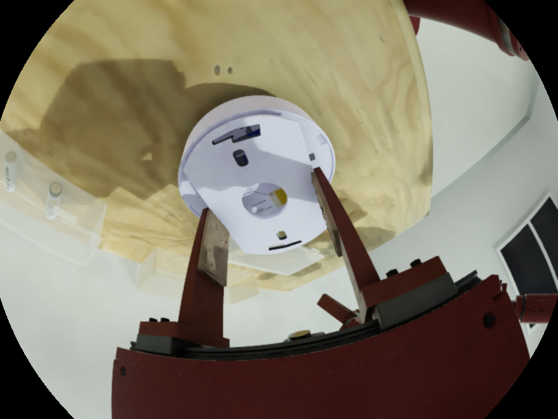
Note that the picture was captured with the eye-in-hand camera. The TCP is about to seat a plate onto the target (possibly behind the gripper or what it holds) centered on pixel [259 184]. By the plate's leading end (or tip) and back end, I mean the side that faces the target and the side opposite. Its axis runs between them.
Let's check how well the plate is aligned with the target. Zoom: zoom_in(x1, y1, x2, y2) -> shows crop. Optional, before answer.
zoom_in(130, 0, 450, 320)
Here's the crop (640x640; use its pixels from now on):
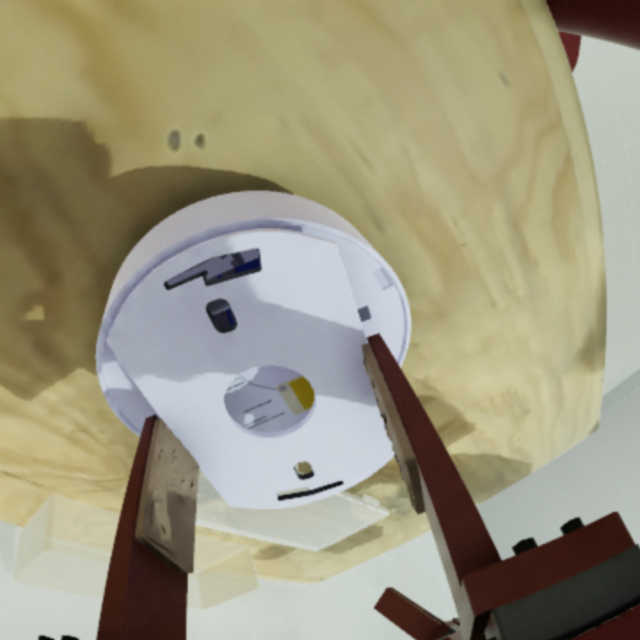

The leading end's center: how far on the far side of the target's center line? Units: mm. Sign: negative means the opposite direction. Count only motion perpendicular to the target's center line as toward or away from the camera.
-0.8

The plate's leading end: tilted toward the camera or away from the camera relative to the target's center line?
Away

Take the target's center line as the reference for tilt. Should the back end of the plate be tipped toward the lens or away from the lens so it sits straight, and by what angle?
Away from the lens, 11.4°

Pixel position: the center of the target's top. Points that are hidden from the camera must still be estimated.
[259, 368]

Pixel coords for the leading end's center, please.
[268, 400]

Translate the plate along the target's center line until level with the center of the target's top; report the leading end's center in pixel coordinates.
[259, 366]
